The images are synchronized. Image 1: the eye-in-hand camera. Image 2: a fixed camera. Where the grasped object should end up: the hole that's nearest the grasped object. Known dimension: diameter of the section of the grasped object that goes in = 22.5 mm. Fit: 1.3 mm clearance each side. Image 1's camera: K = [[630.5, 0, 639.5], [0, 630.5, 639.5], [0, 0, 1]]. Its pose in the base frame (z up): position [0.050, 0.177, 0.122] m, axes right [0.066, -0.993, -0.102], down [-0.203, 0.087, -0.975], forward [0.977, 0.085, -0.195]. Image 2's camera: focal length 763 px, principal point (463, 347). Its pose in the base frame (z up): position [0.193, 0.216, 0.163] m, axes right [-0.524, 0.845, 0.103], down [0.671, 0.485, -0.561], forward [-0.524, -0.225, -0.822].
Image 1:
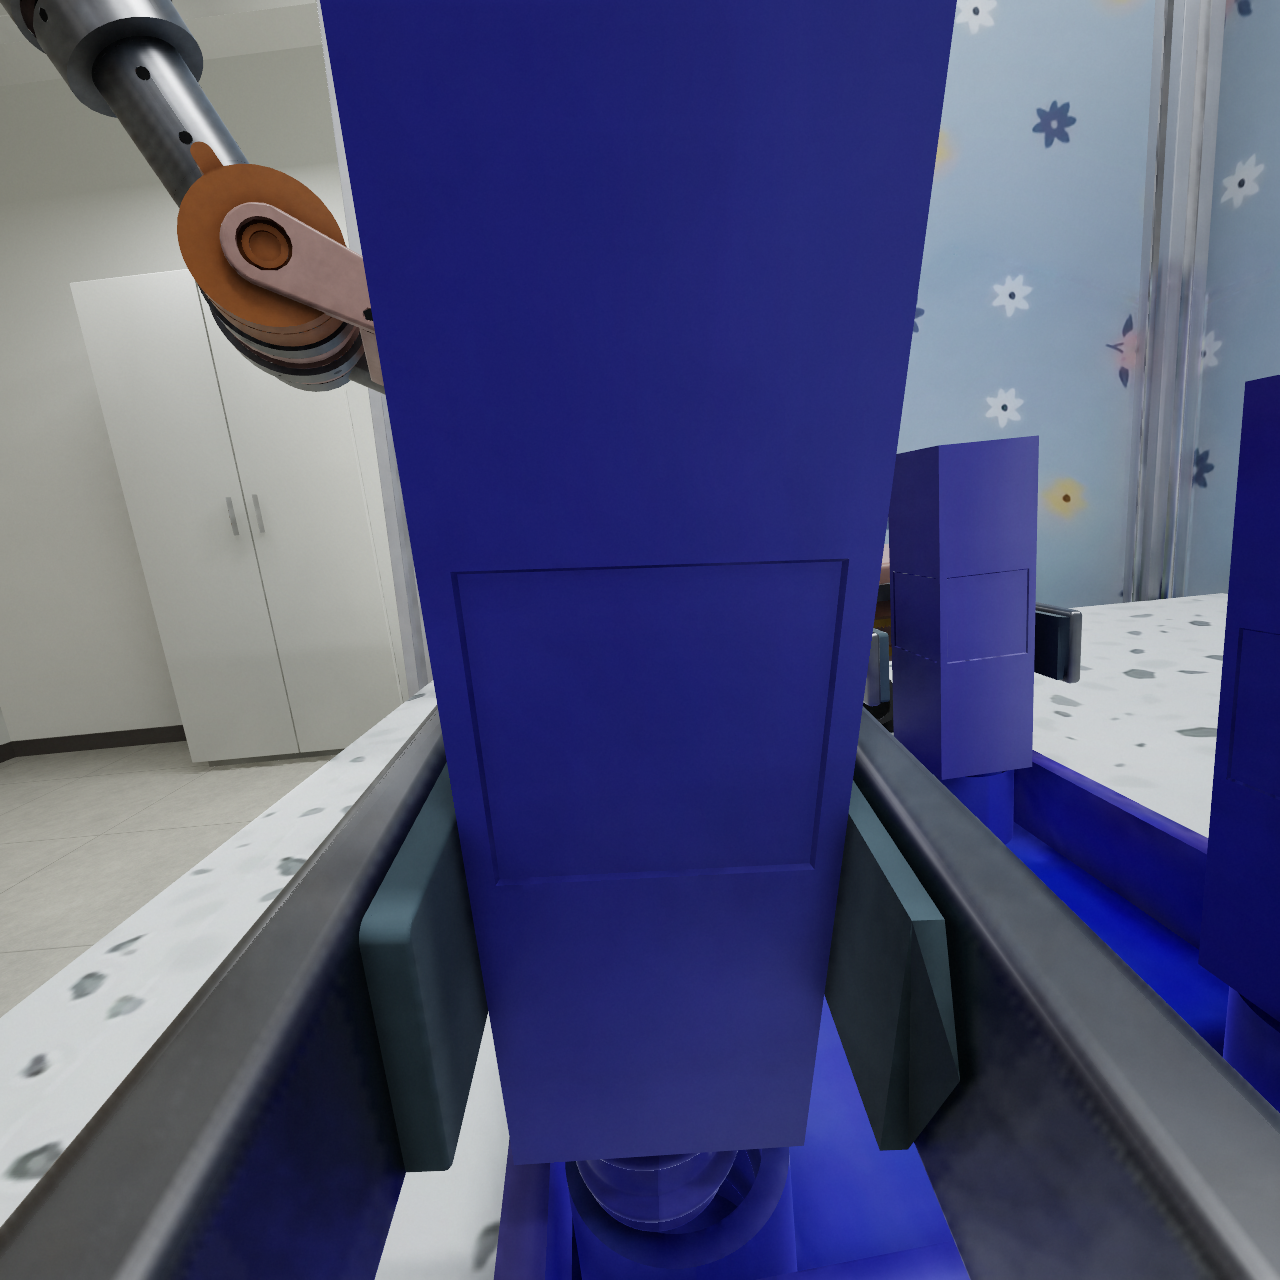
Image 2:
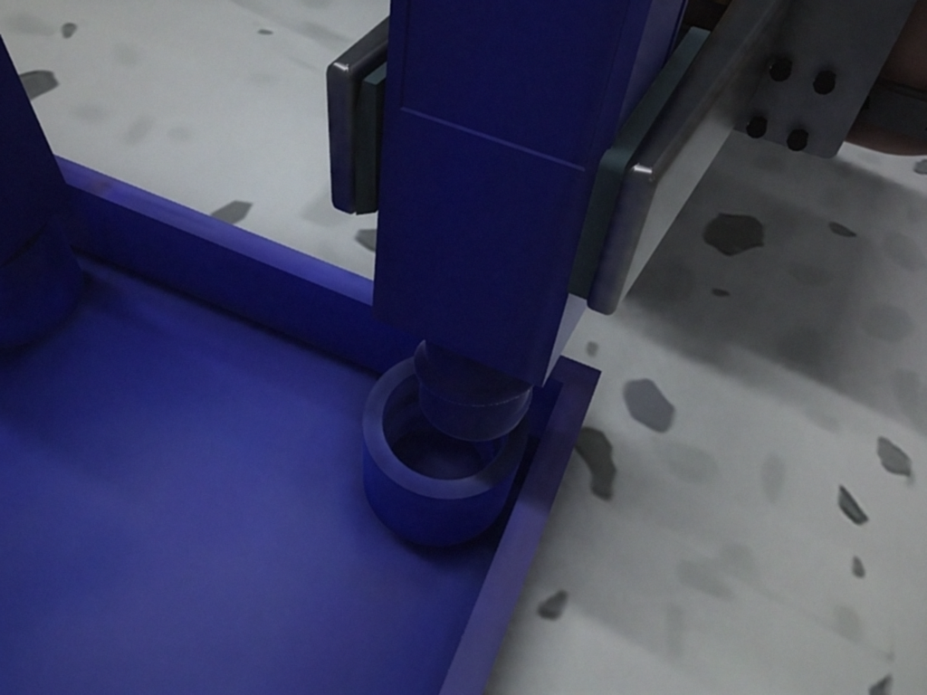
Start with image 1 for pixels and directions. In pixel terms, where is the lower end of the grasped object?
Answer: (653, 1142)
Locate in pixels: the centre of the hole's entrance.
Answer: (675, 1138)
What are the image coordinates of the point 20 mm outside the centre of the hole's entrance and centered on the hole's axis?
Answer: (662, 1022)
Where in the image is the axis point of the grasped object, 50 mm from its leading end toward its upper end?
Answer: (647, 863)
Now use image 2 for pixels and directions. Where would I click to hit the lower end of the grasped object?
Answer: (471, 402)
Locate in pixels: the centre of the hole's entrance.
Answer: (446, 421)
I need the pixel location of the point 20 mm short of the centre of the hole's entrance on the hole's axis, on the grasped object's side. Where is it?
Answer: (455, 365)
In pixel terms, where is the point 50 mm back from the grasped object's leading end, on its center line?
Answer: (515, 175)
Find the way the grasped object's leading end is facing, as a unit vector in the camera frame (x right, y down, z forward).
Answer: [-0.13, 0.72, 0.68]
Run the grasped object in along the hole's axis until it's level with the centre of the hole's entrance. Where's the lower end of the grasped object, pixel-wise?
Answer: (468, 413)
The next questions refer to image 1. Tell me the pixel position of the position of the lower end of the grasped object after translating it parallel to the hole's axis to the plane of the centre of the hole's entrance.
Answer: (656, 1167)
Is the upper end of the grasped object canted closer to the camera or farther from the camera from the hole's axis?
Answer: closer
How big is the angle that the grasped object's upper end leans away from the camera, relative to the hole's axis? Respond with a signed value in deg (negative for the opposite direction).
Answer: -12.1
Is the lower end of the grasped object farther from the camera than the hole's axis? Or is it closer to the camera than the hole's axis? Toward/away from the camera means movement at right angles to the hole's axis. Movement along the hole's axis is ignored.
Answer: closer
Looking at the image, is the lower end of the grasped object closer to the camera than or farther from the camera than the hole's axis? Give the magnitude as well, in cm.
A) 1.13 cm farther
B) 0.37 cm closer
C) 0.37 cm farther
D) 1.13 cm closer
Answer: B
